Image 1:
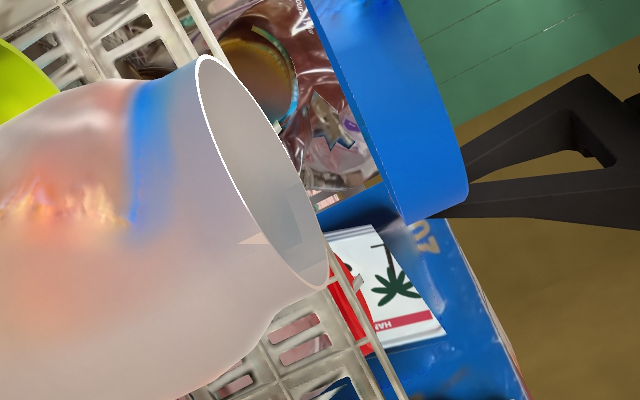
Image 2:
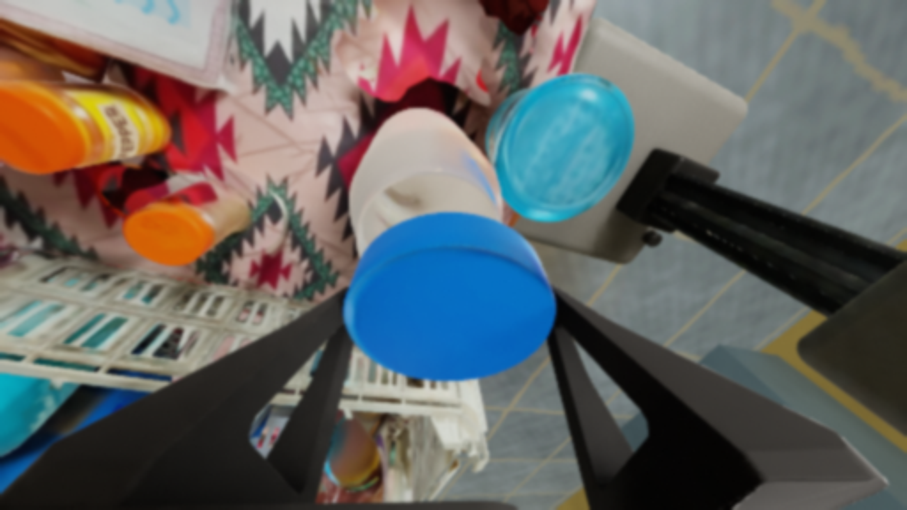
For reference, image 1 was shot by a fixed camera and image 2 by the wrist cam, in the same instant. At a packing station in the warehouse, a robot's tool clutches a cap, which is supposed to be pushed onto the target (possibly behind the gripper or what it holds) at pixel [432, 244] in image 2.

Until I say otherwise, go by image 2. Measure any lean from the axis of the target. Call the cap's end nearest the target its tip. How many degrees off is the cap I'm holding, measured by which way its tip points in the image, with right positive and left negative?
7°
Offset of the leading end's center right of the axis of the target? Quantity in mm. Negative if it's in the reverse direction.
4.4
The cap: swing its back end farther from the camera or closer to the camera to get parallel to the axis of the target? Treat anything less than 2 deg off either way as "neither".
closer
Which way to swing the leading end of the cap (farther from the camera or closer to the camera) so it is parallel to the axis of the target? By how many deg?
farther, 4 deg
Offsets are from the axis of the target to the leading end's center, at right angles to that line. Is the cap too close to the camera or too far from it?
Too far
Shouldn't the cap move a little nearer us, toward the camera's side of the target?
Yes
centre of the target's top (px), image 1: [267, 171]
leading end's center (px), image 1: [348, 96]
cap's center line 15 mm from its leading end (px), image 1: [398, 73]
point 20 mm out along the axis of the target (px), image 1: [331, 138]
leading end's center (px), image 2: [449, 293]
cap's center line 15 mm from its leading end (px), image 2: [450, 322]
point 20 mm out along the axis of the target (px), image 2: [435, 268]
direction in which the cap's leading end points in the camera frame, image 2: [-0.02, -0.61, 0.79]
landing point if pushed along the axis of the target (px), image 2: [443, 256]
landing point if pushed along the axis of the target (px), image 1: [257, 144]
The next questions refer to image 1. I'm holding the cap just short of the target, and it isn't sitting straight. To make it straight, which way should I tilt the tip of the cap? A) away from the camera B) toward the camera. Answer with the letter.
A
